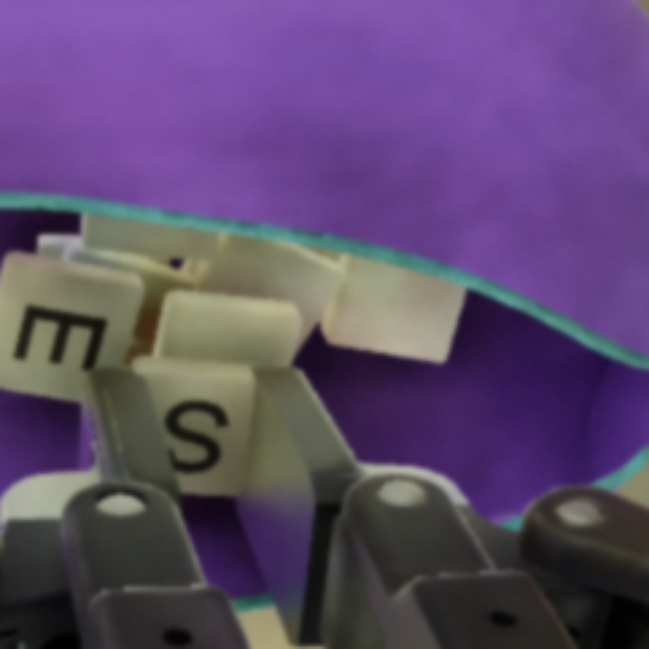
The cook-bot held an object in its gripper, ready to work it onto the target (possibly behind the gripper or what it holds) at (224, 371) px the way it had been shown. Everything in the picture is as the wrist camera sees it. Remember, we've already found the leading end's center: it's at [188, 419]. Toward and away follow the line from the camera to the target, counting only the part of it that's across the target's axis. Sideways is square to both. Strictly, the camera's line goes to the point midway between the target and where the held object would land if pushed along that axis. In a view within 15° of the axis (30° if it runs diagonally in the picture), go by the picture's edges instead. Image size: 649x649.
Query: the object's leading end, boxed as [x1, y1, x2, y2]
[109, 353, 269, 481]

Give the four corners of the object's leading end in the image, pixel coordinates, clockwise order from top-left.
[132, 353], [269, 364], [241, 481], [109, 472]

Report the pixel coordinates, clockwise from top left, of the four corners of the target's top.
[170, 301], [306, 316], [274, 436], [144, 424]

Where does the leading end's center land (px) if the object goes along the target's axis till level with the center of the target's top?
[186, 410]

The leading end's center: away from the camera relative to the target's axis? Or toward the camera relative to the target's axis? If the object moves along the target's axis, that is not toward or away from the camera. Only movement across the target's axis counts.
Away

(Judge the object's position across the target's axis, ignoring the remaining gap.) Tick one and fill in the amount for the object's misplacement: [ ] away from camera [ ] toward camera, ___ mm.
Away from camera, 4 mm

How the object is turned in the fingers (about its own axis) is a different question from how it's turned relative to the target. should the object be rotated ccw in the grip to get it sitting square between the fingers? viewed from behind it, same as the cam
yes

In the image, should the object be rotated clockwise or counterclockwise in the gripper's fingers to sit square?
counterclockwise

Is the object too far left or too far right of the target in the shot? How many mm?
Left, 7 mm

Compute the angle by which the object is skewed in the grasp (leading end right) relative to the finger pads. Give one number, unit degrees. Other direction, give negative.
0

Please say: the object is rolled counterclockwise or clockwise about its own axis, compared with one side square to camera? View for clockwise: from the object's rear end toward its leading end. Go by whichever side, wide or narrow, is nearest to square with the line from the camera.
Clockwise

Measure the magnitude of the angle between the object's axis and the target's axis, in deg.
0°
